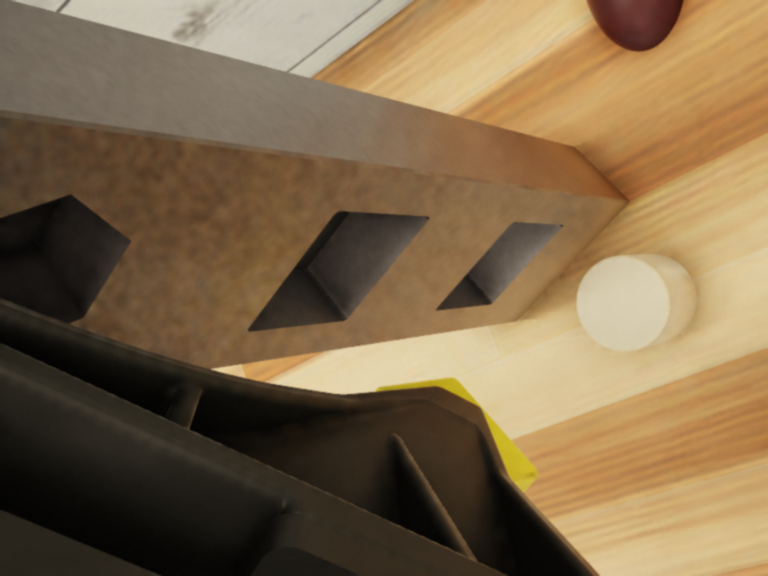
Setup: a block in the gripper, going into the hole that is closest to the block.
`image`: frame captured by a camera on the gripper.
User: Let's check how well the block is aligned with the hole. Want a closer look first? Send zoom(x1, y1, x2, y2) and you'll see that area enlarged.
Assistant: zoom(140, 140, 570, 570)
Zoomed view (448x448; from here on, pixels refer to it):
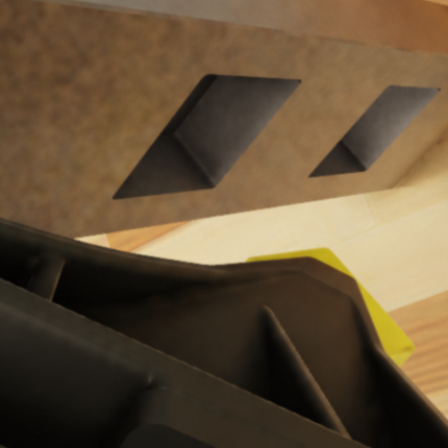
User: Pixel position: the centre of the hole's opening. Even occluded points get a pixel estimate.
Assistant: (210, 137)
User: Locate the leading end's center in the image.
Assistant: (251, 297)
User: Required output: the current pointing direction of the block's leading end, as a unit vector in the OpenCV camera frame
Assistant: [-0.57, -0.66, 0.49]
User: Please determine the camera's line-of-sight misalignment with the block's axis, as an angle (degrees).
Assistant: 67.3 degrees
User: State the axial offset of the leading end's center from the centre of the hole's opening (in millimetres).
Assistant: 29.2 mm
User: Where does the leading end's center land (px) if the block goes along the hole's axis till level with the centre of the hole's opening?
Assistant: (174, 195)
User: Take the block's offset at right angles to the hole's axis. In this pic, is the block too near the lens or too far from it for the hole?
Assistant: Too far
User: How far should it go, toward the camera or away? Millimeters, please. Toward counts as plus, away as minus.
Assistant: +12.9 mm
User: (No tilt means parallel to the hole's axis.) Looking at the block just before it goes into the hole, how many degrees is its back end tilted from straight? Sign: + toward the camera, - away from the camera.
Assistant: +7.8°
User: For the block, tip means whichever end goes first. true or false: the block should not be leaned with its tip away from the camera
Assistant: true
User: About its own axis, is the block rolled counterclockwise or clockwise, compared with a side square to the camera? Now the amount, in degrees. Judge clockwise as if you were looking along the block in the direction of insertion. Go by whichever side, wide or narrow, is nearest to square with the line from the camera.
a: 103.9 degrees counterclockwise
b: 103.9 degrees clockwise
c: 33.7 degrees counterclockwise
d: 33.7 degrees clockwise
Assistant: c
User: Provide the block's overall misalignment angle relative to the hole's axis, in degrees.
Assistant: 7.9 degrees
